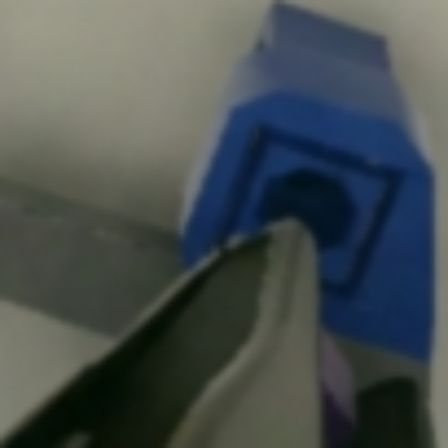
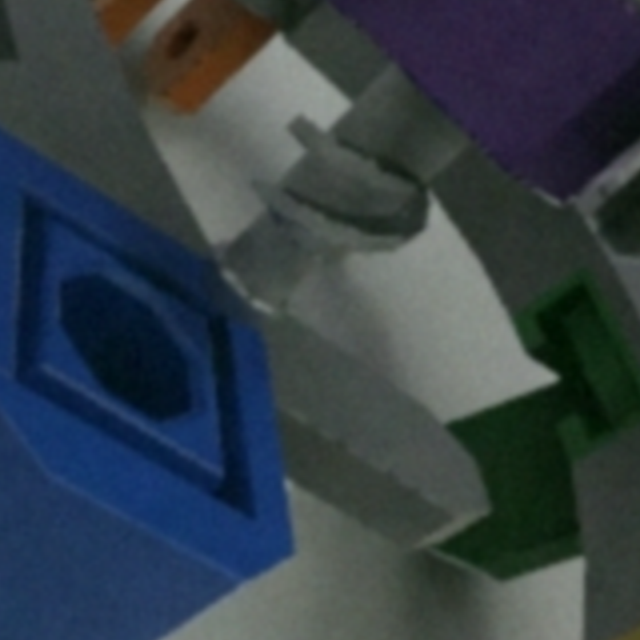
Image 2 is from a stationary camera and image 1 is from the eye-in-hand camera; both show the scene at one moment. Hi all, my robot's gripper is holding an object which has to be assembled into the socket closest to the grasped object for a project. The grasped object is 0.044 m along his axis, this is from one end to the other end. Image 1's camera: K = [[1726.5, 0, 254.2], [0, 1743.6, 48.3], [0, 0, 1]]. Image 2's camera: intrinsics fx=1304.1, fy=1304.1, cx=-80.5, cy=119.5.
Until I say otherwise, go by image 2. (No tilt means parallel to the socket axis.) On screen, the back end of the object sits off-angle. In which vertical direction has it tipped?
Up
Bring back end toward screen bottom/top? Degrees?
Toward screen bottom, 4°
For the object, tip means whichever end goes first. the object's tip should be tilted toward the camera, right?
no
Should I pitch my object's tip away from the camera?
Yes.
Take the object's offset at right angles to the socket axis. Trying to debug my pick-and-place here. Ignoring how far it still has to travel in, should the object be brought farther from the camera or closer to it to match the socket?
Closer
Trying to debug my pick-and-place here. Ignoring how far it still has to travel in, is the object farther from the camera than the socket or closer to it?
Farther
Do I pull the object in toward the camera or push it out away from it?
Pull it in toward the camera, 7.9 mm.
